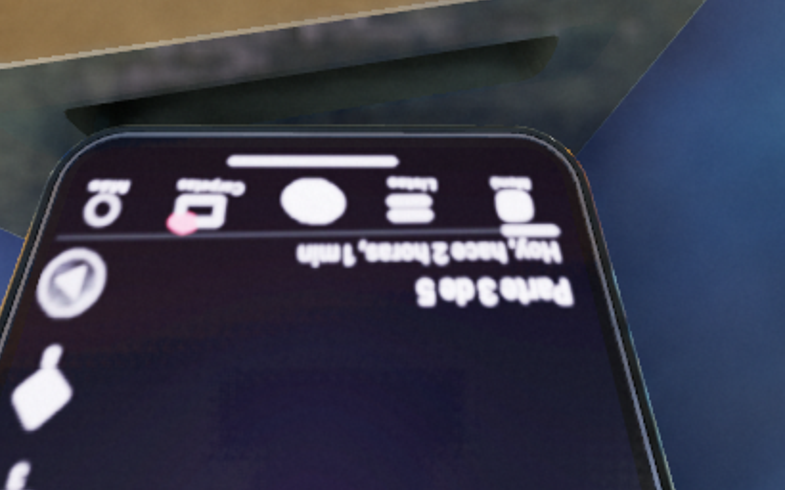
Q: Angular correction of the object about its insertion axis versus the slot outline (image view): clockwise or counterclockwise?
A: counterclockwise
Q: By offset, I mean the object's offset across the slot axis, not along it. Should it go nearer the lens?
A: Yes
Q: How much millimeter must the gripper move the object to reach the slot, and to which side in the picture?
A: 0.6 mm to the right
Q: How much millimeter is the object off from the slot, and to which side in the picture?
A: 0.6 mm to the left
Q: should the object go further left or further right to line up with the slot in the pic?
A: further right
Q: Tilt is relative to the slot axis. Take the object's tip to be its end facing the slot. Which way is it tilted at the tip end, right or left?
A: right
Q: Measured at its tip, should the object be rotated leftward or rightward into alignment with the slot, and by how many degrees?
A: Leftward, 9°
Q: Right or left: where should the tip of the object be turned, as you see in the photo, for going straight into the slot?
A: left
